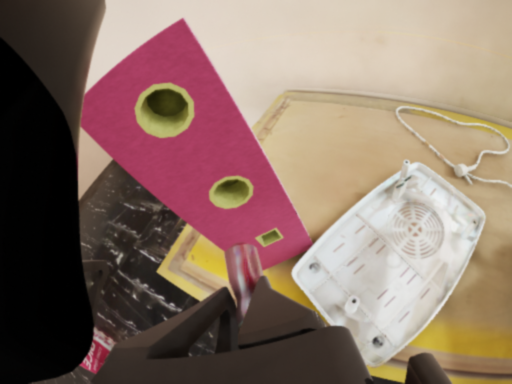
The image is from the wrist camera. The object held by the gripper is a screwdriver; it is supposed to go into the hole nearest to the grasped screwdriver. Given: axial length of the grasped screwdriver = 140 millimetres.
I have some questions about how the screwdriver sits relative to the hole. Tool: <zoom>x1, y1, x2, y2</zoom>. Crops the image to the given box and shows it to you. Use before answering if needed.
<zoom>160, 140, 330, 310</zoom>
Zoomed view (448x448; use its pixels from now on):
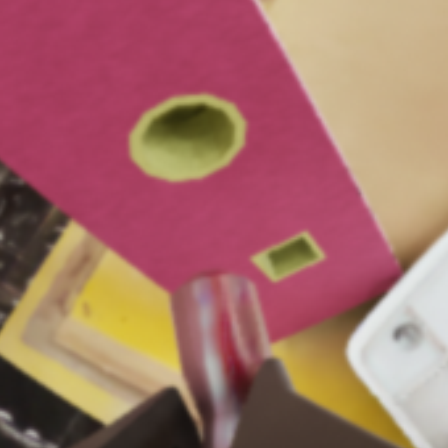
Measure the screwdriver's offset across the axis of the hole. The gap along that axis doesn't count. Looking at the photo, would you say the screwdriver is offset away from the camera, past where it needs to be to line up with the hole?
Yes
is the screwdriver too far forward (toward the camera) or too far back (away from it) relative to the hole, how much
too far back, 10.0 mm
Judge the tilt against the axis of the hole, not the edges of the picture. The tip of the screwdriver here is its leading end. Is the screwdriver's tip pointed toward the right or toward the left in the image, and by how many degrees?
Toward the right, 2°
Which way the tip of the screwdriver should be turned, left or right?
It should be turned to the left.
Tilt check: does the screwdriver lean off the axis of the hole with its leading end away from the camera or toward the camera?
toward
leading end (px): (208, 281)
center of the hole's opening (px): (188, 140)
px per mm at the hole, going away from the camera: 2.6
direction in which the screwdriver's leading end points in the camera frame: [-0.22, -0.75, 0.62]
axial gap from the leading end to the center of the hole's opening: 0.0376 m
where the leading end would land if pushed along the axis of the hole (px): (180, 168)
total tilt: 5 degrees
